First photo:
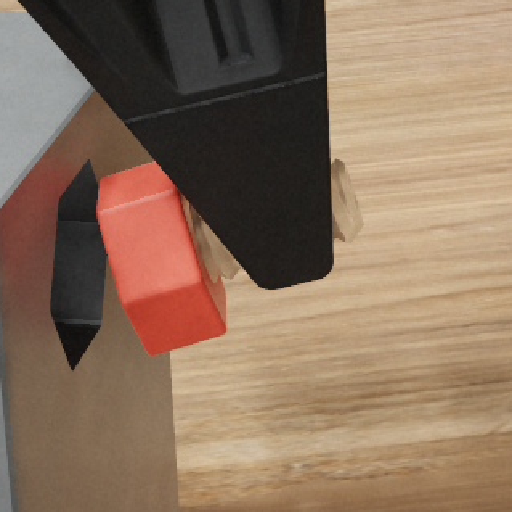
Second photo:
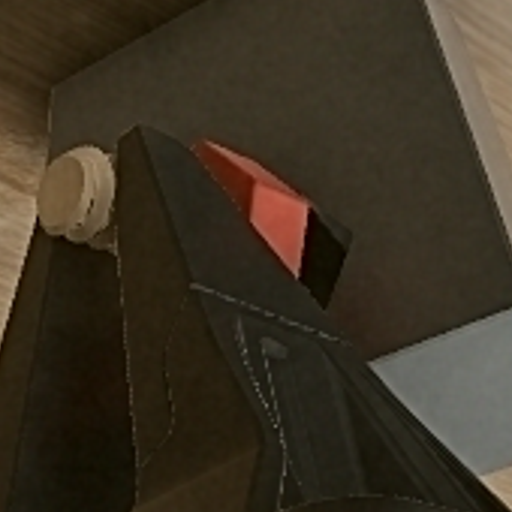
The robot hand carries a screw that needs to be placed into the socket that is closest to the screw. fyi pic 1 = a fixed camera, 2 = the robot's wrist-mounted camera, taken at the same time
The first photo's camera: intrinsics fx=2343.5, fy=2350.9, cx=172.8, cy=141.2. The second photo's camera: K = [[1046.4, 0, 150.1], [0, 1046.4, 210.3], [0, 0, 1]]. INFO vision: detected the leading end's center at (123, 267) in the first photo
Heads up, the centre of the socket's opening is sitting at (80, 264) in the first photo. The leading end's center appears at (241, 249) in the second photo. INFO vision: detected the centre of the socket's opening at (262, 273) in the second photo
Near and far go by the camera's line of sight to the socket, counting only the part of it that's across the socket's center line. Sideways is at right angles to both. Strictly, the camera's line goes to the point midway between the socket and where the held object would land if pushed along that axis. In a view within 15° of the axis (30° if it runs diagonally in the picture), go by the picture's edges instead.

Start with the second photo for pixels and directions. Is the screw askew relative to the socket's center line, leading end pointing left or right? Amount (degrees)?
19° right

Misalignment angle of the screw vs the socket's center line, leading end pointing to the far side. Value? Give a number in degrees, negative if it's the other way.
+8
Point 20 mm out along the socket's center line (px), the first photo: (213, 272)
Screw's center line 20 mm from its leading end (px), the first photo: (253, 227)
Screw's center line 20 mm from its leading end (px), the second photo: (146, 216)
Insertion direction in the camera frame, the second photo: [0.55, 0.58, 0.60]
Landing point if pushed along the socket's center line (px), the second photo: (262, 273)
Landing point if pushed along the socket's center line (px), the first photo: (80, 265)
